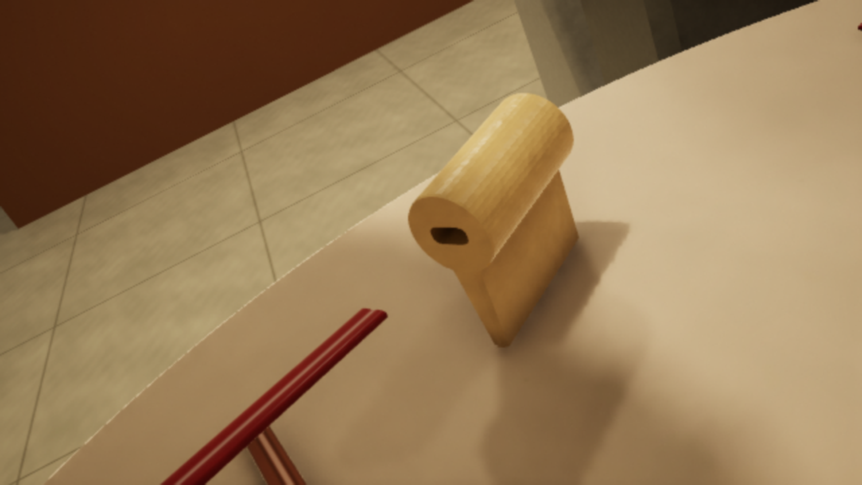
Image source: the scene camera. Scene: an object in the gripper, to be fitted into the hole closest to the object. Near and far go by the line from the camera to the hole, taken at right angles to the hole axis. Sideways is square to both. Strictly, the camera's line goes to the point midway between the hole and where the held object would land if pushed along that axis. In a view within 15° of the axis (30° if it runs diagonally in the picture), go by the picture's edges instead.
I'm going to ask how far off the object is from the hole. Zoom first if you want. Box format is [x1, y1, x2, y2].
[220, 185, 520, 485]
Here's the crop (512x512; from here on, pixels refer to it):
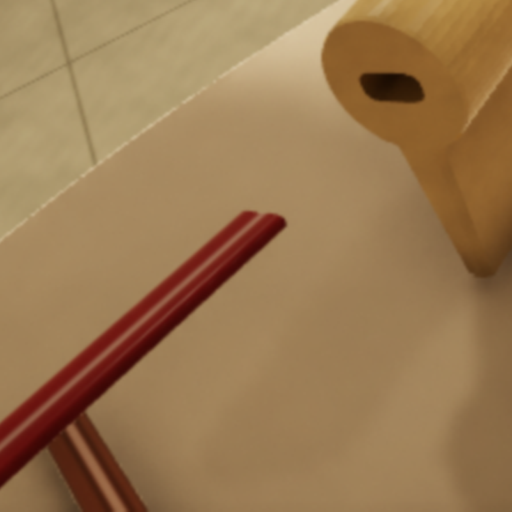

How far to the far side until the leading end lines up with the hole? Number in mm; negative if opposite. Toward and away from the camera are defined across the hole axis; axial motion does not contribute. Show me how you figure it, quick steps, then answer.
Leading end at [263, 219], hole at [391, 87]
Gap along the axis ≈ 23.5 mm
Pushed straight in, it lands at [382, 73]
Its miss has a component of 5.4 px to the near side
Scale that way ≈ 5.67 px/mm
Offset = 5.4 / 5.67 = 1.0 mm
=> 1.0

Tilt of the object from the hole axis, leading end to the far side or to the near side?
far side

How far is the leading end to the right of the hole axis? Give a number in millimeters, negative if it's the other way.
-1.7

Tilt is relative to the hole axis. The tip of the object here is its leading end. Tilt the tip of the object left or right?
Left

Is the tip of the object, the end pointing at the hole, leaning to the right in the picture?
Yes
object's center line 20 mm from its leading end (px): [123, 344]
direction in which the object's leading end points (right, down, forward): [0.57, -0.49, 0.66]
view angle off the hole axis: 52°
